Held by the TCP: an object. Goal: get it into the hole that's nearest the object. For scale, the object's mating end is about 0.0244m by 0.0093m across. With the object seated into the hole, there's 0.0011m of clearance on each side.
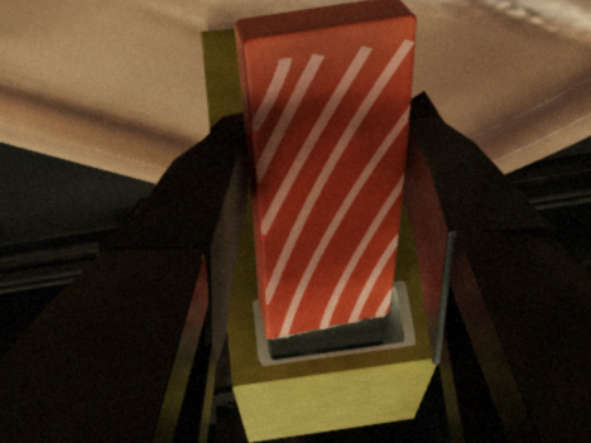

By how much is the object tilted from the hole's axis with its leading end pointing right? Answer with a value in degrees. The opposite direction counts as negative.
+1
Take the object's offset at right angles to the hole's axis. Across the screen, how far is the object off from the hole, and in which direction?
2 mm to the left
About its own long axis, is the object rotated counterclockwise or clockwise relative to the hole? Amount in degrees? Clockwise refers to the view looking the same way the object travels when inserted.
Counterclockwise, 5°
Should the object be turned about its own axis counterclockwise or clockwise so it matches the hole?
Clockwise
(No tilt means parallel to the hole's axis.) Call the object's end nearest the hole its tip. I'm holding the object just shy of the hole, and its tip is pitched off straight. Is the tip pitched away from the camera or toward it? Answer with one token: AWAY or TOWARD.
TOWARD
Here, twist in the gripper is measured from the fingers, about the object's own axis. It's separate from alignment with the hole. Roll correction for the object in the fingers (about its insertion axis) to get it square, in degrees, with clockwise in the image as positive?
12°
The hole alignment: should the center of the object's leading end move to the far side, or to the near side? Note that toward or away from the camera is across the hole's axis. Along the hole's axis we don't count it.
Near side
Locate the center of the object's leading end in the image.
[324, 309]
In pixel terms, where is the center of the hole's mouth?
[333, 322]
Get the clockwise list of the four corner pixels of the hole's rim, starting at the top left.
[263, 303], [395, 285], [405, 341], [269, 360]
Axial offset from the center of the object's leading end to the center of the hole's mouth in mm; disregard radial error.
3 mm
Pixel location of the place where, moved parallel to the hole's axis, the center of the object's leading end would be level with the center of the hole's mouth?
[323, 314]
